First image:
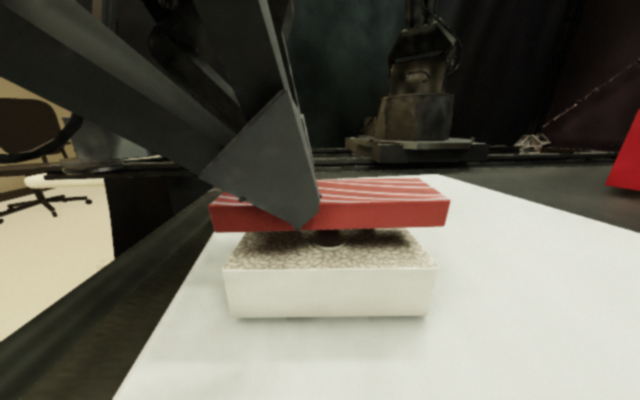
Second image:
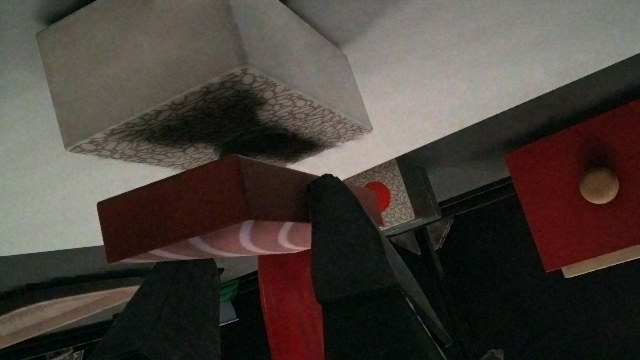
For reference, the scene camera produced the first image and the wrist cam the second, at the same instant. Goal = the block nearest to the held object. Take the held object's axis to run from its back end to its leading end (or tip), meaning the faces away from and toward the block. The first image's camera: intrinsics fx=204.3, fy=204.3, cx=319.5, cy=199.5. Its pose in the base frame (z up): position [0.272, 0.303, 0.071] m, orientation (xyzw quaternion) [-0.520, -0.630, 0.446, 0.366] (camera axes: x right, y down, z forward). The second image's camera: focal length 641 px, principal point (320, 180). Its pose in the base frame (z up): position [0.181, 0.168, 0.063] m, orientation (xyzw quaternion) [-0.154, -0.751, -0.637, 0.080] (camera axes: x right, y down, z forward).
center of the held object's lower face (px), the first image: (328, 213)
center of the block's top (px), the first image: (328, 237)
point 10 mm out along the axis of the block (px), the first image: (328, 213)
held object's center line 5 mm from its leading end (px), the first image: (328, 201)
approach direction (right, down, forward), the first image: [0.00, 0.94, 0.33]
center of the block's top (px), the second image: (253, 147)
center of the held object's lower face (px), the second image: (268, 194)
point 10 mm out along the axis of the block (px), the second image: (268, 193)
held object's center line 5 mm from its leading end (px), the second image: (274, 218)
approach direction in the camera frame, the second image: [-0.32, -0.93, 0.17]
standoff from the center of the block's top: 10 mm
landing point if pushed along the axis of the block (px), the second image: (253, 147)
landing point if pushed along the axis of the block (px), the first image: (328, 237)
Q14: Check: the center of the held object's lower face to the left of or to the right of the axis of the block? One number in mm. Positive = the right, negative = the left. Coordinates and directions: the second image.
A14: 0
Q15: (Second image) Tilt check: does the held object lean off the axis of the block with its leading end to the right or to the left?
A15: right
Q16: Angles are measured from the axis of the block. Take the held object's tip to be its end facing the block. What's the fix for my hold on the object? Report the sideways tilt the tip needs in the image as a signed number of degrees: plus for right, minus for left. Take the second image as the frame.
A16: -3.8°
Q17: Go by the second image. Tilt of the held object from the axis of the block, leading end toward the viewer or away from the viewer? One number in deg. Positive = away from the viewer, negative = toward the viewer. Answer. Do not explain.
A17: -0.4
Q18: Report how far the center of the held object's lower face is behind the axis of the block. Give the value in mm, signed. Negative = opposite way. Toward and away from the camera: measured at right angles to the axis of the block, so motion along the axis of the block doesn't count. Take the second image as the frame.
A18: 0
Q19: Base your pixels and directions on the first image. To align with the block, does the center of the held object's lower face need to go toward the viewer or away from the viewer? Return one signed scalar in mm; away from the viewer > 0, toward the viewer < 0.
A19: 0
